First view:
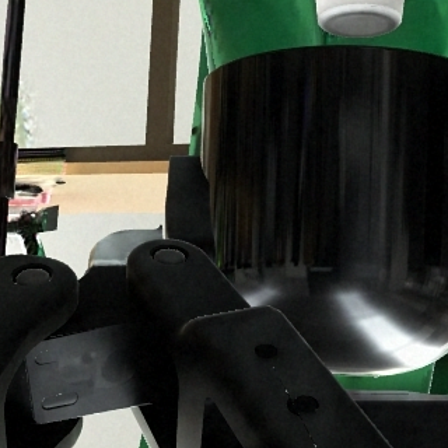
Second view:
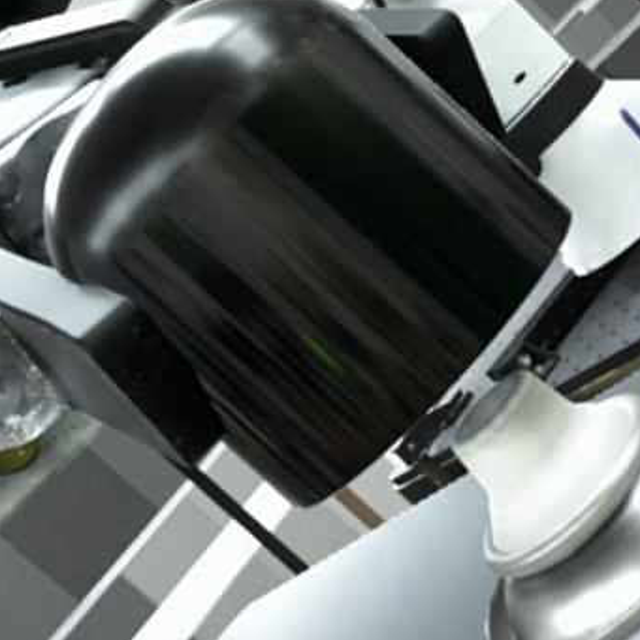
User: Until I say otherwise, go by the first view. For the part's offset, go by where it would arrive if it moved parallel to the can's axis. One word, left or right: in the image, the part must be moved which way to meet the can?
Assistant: right
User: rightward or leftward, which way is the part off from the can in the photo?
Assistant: leftward
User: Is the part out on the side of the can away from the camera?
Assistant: Yes
